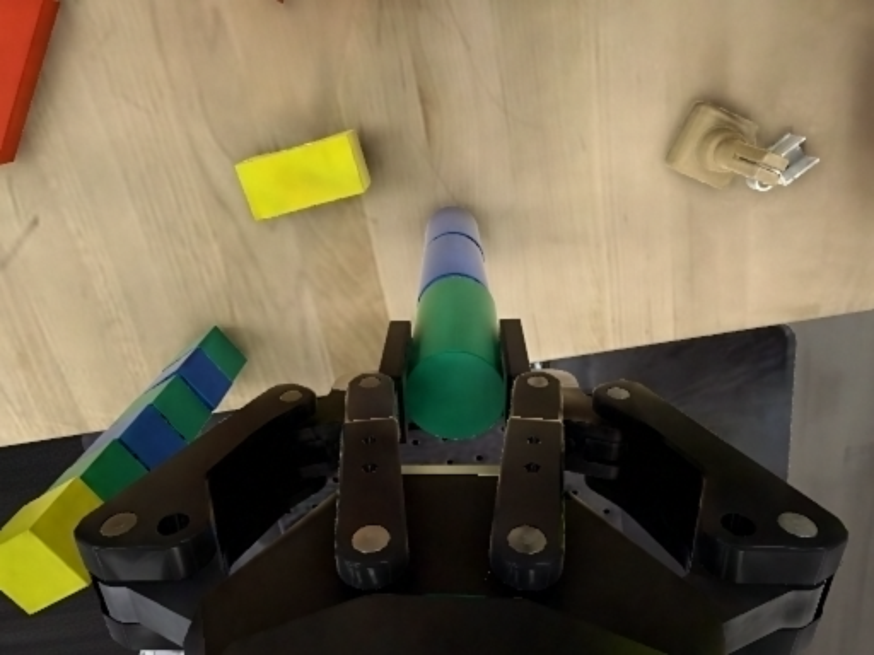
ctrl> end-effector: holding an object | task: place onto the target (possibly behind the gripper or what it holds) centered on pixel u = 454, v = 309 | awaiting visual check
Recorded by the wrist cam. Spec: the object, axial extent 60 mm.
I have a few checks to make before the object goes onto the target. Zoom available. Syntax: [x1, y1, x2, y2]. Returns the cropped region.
[330, 150, 590, 410]
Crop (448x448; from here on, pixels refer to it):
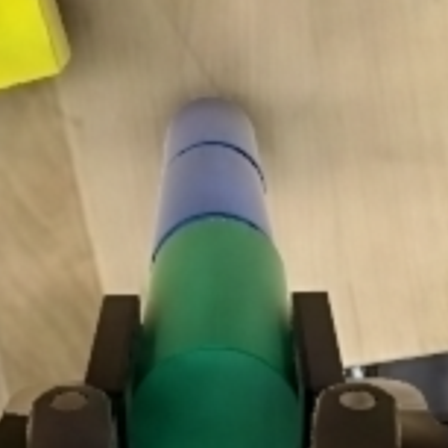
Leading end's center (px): [218, 281]
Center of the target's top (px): [215, 274]
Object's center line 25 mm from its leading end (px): [217, 332]
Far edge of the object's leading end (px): [221, 342]
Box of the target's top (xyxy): [150, 212, 279, 333]
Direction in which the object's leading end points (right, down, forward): [0.04, -0.42, 0.91]
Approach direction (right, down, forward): [0.01, -0.39, 0.92]
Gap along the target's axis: 10.2 mm
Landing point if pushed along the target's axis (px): [217, 264]
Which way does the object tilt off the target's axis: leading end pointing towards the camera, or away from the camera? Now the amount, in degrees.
1.7° towards
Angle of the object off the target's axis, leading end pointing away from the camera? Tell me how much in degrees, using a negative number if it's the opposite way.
-1.7
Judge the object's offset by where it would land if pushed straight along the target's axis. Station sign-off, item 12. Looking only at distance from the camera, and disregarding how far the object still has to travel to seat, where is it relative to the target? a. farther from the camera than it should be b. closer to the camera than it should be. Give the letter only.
b
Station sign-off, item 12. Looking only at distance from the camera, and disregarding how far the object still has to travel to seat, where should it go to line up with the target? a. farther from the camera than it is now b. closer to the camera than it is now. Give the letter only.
a
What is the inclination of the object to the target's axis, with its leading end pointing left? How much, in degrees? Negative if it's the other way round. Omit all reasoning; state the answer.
-1.7
